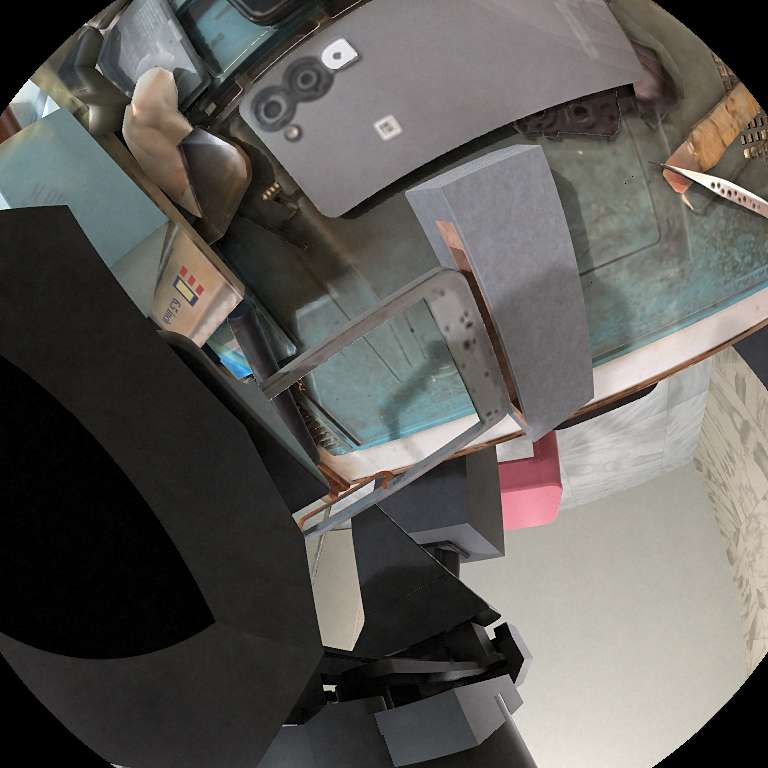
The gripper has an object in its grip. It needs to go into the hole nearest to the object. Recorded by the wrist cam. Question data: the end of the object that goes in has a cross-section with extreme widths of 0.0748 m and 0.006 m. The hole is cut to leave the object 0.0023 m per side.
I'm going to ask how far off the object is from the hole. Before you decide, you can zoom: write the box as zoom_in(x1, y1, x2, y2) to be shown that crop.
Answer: zoom_in(190, 70, 590, 470)
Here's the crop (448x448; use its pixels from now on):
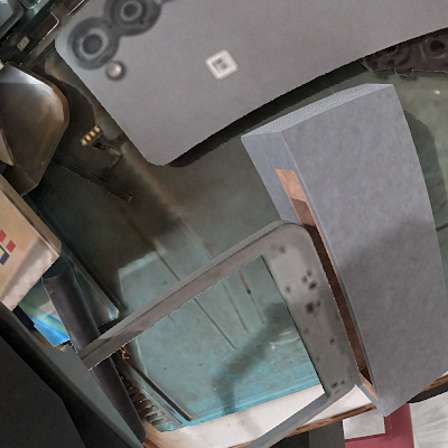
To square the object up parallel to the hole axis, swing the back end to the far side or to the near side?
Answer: Far side
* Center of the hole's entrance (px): (340, 303)
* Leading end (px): (335, 308)
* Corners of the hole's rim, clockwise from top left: (289, 197), (306, 201), (372, 386), (359, 371)
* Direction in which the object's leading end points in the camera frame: [0.83, -0.56, -0.02]
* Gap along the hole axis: 2.4 mm
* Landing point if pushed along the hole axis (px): (340, 305)
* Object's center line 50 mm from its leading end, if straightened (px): (210, 386)
